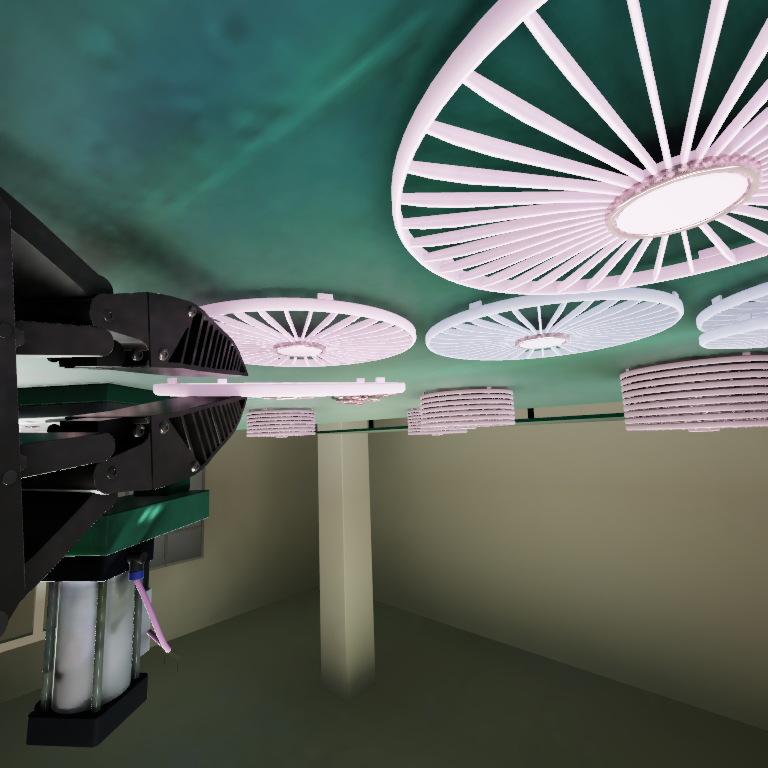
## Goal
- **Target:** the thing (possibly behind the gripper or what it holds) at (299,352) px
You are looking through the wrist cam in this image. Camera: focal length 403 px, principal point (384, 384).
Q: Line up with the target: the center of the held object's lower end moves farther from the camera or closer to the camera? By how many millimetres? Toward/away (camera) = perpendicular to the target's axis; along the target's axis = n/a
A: Unclear from this view: somewhere between 12.0 mm closer and 1.0 mm farther. A closer look or another angle would help.
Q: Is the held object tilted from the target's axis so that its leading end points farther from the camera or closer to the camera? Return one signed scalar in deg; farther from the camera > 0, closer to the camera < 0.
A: -8
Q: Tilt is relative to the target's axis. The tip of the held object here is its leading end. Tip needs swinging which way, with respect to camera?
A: Away from the camera.
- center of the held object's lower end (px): (288, 378)
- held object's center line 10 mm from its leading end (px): (288, 394)
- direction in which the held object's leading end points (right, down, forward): [0.00, -1.00, -0.01]
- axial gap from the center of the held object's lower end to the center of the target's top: 15.4 mm
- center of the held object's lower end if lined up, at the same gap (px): (299, 377)
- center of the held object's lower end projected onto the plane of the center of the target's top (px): (287, 353)
